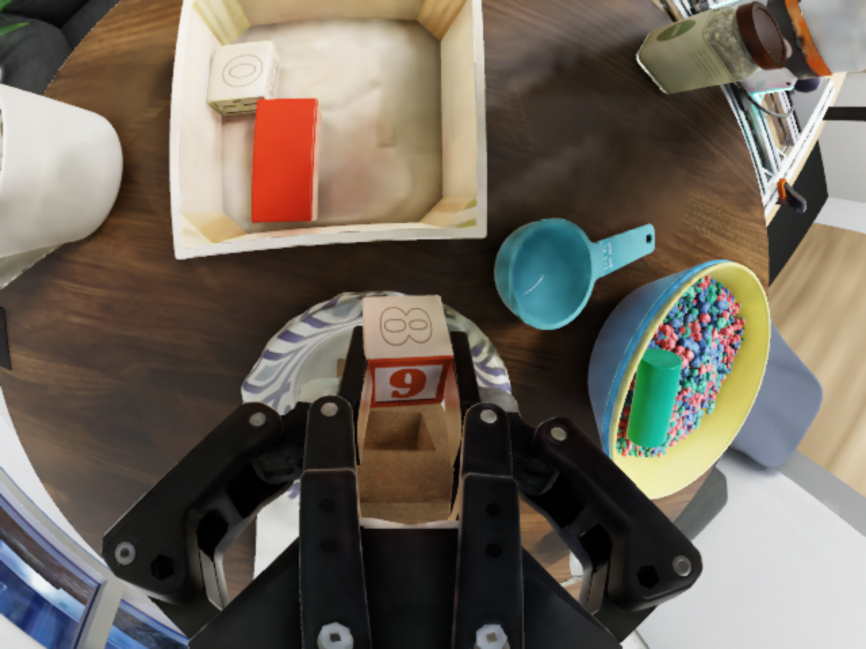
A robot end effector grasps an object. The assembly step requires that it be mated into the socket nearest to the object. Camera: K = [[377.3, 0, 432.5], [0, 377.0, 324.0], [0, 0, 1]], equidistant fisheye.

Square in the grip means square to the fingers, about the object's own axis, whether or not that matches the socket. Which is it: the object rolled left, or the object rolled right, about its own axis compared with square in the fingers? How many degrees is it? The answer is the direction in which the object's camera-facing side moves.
Right, 8 deg
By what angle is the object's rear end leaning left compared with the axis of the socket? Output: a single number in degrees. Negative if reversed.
1
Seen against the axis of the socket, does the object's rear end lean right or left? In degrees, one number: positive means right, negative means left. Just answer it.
-1
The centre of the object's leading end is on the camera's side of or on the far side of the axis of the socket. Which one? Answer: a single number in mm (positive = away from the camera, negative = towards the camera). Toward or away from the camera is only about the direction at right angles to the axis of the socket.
0.2
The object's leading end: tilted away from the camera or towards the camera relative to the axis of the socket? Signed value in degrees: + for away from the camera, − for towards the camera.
32
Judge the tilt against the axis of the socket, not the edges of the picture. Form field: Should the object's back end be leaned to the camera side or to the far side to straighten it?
The back end should be leaned 32° to the far side.
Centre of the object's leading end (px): (401, 374)
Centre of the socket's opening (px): (394, 429)
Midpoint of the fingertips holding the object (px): (408, 350)
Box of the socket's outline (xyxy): [357, 409, 436, 450]
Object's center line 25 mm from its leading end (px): (405, 332)
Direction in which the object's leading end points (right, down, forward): [-0.12, 0.67, 0.74]
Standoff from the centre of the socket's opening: 25.8 mm
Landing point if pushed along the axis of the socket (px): (393, 429)
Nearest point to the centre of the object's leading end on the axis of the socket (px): (401, 374)
